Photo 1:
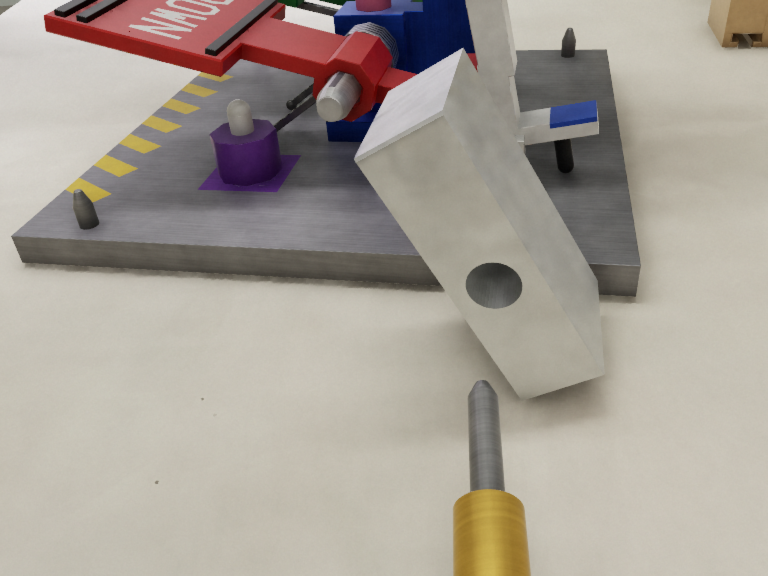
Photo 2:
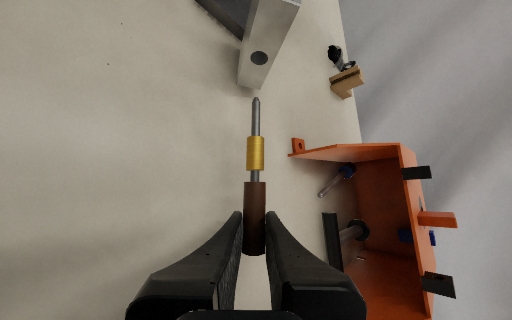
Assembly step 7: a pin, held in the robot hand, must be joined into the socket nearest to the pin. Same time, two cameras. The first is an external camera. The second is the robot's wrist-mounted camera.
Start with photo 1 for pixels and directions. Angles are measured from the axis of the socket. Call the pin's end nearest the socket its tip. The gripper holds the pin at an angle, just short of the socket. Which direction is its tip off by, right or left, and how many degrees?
Left, 7 degrees

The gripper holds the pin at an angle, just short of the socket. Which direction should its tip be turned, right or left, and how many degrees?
Right, 7 degrees

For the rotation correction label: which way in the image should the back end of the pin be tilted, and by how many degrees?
Left, 7°

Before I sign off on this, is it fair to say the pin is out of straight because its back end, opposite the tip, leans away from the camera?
Yes

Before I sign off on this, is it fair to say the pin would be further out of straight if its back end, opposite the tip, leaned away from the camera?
Yes
